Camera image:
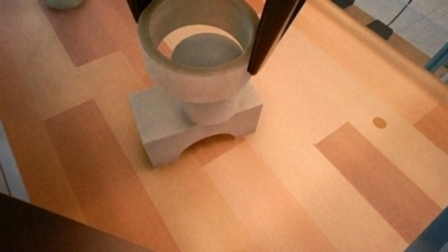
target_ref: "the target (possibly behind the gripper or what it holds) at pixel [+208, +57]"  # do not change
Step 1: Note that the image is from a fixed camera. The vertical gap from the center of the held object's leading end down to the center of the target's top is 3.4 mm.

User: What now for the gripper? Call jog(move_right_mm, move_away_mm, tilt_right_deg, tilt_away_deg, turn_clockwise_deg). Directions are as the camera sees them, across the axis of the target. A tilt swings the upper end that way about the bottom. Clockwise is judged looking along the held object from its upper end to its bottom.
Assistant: jog(2.7, 3.6, -2, 5, 0)
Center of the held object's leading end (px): (201, 57)
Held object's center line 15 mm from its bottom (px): (201, 26)
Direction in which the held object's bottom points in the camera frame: [-0.09, 0.44, 0.89]
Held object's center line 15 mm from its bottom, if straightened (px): (199, 23)
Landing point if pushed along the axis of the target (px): (201, 63)
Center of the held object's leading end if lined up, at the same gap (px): (208, 50)
